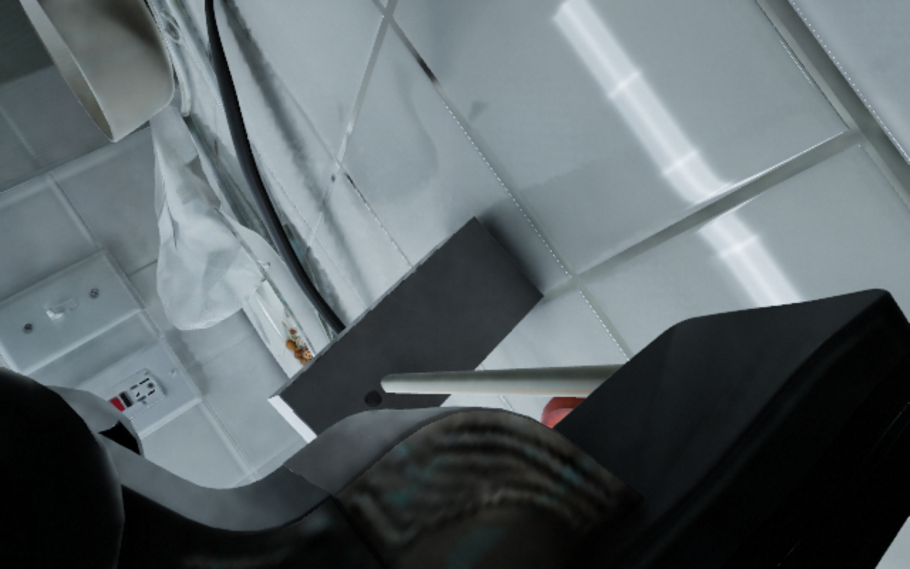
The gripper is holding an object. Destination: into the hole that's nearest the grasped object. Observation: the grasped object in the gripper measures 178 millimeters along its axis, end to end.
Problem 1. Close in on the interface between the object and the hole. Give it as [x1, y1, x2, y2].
[320, 310, 470, 460]
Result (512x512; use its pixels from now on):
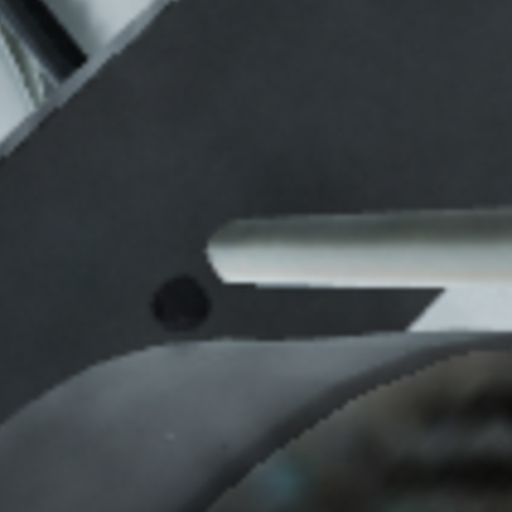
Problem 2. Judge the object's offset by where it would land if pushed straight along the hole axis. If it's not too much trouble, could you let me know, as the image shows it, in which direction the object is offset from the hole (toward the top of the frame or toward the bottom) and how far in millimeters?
Toward the top of the frame, 3.1 mm
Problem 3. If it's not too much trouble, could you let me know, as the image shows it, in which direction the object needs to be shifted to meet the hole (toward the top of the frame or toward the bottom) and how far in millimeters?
Toward the bottom of the frame, 3.1 mm
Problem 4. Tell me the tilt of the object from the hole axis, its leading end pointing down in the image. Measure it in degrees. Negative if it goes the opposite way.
-3
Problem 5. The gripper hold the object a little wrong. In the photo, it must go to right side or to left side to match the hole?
Right side
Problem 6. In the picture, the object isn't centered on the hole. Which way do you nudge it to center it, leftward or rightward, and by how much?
Rightward, 3.3 mm
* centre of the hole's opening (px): (181, 305)
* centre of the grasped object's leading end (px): (236, 251)
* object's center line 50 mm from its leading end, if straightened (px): (462, 203)
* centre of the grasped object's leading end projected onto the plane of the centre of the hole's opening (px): (146, 270)
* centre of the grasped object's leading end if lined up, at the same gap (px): (277, 292)
